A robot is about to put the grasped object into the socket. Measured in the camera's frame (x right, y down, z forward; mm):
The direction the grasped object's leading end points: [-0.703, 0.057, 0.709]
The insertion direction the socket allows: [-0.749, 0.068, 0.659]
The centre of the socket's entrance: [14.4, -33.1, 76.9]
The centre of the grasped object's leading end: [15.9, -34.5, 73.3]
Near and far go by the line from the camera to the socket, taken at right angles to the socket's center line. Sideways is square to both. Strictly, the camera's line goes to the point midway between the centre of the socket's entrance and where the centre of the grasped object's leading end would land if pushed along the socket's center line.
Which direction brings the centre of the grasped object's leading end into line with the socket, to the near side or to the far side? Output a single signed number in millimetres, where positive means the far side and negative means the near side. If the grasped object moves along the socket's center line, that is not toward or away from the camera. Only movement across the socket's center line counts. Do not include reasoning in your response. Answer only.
0.9
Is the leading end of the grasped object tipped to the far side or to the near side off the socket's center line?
Far side
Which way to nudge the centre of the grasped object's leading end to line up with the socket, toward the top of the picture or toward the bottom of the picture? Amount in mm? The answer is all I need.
1.8 mm down
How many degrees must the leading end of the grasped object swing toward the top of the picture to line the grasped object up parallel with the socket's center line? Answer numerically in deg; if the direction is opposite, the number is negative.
1
